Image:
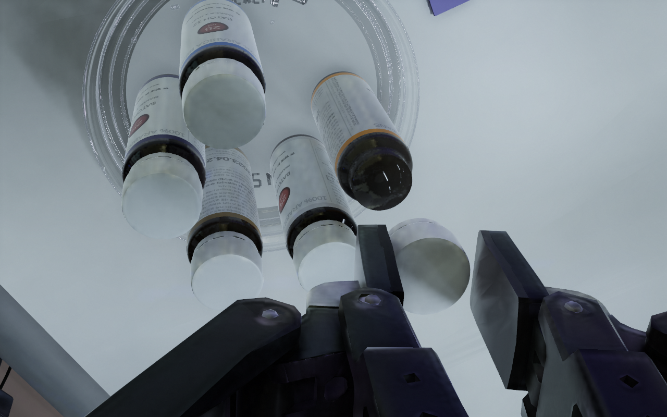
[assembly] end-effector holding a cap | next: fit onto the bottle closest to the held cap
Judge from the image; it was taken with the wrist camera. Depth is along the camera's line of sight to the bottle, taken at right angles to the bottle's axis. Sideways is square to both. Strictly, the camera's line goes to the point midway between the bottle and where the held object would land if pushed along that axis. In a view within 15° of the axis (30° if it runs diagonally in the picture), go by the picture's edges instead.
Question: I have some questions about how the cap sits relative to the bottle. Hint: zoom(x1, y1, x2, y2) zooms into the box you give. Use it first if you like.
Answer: zoom(280, 60, 520, 300)
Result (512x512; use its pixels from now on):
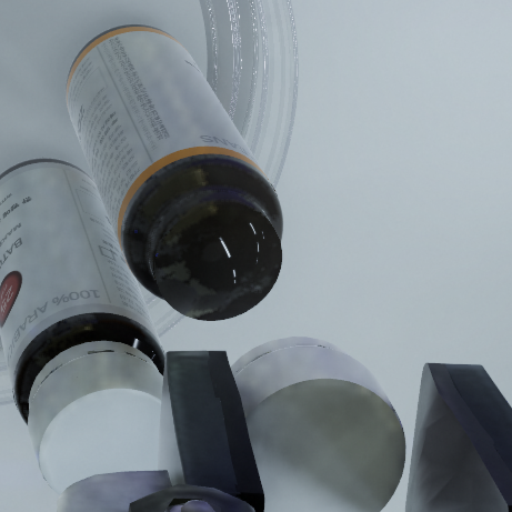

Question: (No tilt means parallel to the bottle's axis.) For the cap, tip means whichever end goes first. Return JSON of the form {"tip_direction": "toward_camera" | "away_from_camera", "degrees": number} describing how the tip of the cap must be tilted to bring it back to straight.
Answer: {"tip_direction": "toward_camera", "degrees": 10}

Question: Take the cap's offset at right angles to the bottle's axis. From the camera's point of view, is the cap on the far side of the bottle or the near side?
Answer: The far side

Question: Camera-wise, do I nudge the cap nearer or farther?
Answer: nearer
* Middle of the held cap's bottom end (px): (290, 414)
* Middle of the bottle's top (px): (219, 264)
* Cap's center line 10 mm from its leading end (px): (310, 449)
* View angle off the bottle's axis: 32 degrees

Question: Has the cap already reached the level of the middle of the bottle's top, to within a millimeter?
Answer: No
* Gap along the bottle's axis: 32.4 mm
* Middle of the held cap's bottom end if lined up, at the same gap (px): (281, 389)
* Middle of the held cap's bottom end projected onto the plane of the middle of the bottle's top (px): (227, 287)
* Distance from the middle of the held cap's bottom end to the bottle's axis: 3.9 mm
